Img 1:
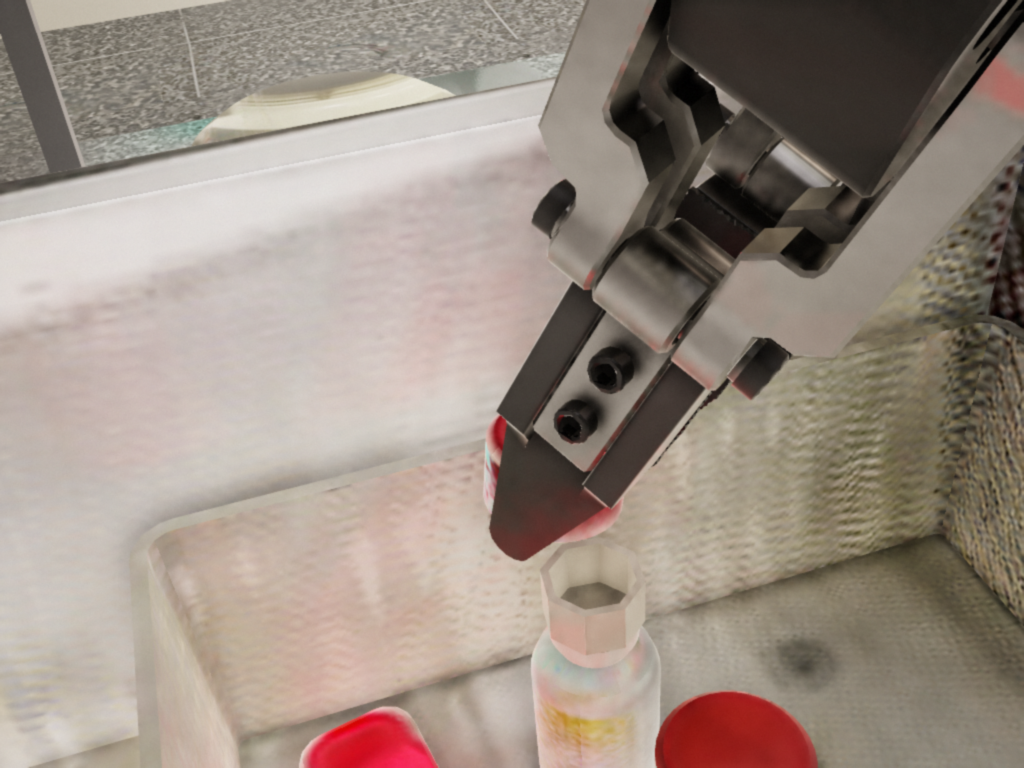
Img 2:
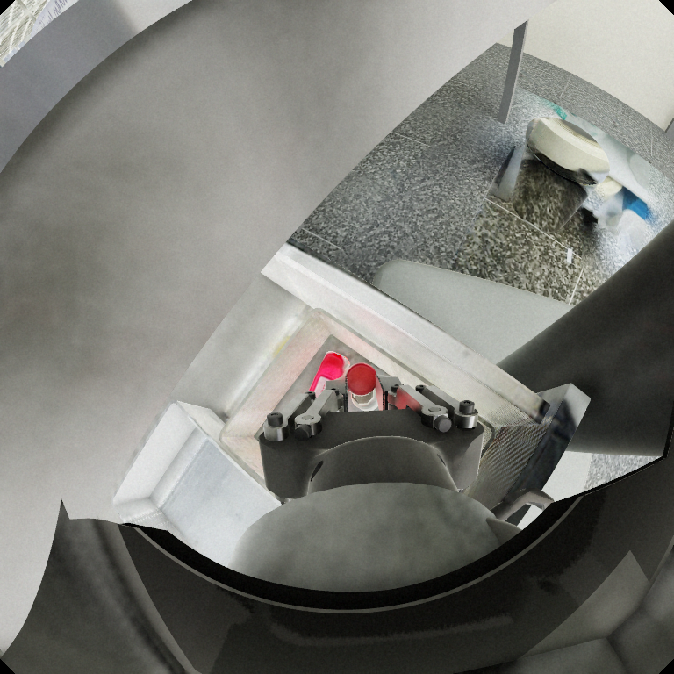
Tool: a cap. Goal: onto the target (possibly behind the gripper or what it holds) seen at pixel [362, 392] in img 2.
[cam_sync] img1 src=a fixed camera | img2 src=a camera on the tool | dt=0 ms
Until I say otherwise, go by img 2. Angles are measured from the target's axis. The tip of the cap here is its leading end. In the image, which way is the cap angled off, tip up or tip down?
Tip up

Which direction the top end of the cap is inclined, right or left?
It is inclined to the right.

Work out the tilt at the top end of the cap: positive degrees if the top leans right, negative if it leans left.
+7.6°

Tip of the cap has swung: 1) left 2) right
1

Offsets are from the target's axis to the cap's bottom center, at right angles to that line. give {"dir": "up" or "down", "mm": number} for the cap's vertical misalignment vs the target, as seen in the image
{"dir": "up", "mm": 7}

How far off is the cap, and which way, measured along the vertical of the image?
7 mm toward the top
